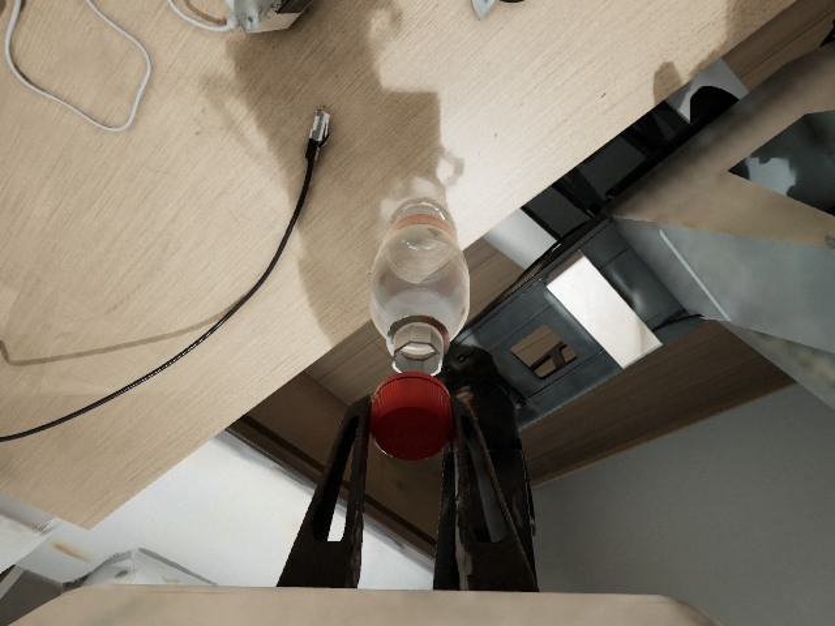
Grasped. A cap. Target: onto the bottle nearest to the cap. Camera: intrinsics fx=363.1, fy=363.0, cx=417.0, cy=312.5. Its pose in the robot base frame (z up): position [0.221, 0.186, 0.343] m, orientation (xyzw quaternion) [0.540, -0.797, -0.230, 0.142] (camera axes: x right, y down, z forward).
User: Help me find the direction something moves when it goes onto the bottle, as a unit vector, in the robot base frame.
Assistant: [0.00, 0.00, -1.00]

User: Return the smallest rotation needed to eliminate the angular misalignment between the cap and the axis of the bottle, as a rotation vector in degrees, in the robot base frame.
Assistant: [-2, -4, 0]

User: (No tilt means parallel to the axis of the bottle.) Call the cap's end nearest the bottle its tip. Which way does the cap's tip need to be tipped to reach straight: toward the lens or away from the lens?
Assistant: Toward the lens, by 4.5°.

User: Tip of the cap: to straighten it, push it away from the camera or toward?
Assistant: Toward

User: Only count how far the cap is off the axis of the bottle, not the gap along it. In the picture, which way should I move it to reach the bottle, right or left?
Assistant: right

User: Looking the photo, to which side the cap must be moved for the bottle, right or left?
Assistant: Right

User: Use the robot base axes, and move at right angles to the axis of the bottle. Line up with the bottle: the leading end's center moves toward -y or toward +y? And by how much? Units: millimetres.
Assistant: 0.9 mm +y

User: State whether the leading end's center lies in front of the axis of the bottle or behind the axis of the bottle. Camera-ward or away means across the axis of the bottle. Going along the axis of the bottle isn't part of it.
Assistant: in front

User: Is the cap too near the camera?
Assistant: Yes

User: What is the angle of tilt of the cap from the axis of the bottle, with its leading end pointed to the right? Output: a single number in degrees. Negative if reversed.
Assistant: -0.6
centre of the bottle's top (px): (417, 361)
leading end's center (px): (412, 402)
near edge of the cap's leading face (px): (413, 371)
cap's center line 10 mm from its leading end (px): (411, 420)
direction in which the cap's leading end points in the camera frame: [0.01, -0.45, 0.89]
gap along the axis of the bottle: 33.1 mm
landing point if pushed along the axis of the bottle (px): (414, 351)
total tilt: 4.5 degrees
